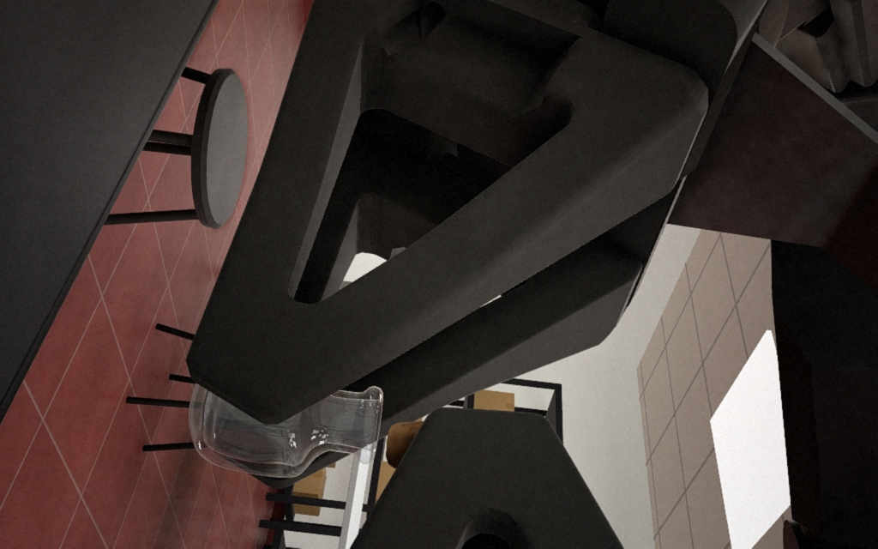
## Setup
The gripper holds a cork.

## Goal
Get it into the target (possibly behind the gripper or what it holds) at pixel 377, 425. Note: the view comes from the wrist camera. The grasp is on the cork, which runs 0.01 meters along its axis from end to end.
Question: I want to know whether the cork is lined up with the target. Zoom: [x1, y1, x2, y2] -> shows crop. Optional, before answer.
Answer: [320, 390, 470, 540]
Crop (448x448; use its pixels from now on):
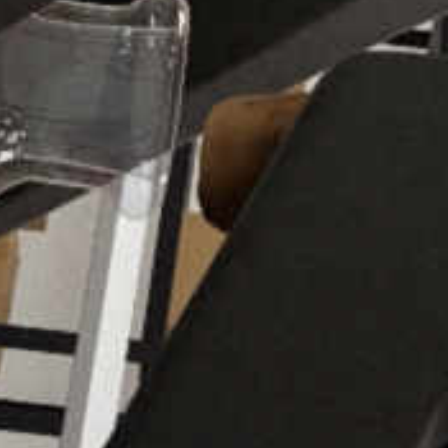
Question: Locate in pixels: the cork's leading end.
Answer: (205, 160)
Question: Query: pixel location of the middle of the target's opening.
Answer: (171, 106)
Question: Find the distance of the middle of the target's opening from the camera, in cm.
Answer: 11.3 cm
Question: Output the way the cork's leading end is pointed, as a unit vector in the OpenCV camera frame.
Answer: [-0.97, -0.06, 0.22]
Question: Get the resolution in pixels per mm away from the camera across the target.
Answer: 0.9
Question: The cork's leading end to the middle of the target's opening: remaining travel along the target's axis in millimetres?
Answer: 2.0 mm
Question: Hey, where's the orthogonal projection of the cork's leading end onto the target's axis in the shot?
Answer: (215, 111)
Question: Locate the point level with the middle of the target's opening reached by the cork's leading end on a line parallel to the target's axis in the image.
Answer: (158, 155)
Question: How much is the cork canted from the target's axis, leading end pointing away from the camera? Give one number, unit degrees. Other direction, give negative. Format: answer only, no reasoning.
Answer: 14.0
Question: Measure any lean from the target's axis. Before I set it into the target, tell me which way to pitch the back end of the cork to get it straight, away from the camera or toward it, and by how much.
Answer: Away from the camera by 14.0°
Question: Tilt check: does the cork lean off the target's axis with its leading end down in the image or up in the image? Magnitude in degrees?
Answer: down, 0.2 degrees
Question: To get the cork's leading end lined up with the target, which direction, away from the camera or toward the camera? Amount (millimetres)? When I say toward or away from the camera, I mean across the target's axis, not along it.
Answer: Unclear from this view: somewhere between 0.0 mm and 13.0 mm away. A closer look or another angle would help.
